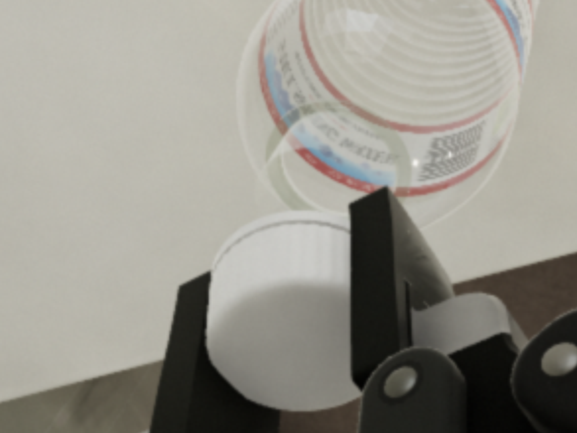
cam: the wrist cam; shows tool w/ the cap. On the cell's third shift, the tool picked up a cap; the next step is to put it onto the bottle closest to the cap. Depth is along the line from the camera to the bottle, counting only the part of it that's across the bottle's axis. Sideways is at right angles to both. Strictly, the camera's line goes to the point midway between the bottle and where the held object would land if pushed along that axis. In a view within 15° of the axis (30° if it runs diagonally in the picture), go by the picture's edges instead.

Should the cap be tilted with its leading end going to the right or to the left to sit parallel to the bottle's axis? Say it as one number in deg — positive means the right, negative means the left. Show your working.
Leading end at (301, 280)
10 mm back along its center line: (301, 326)
If it were straight, that would be at (281, 320)
The difference has a component of 20.9 px to the right
At about 6.75 px/mm, that's 20.9 / 6.75 = 3.1 mm
Its rear end leans asin(3.1 / 10) = 18° that way, so its leading end points to the left
Answer: 18
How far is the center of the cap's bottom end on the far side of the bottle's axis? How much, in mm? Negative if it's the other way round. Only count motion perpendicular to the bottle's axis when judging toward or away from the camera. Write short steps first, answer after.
Leading end at (301, 280), bottle at (336, 169)
Gap along the axis ≈ 39.6 mm
Pushed straight on, it lands at (361, 159)
Its miss has a component of 20.6 px nearer to the camera
Scale that way ≈ 4.28 px/mm
Offset = 20.6 / 4.28 = 4.8 mm
Answer: -4.8
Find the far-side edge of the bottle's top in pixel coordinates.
(308, 223)
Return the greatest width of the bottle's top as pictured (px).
150 px
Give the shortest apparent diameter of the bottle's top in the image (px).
124 px
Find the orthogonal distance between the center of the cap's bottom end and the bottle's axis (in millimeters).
5.9 mm
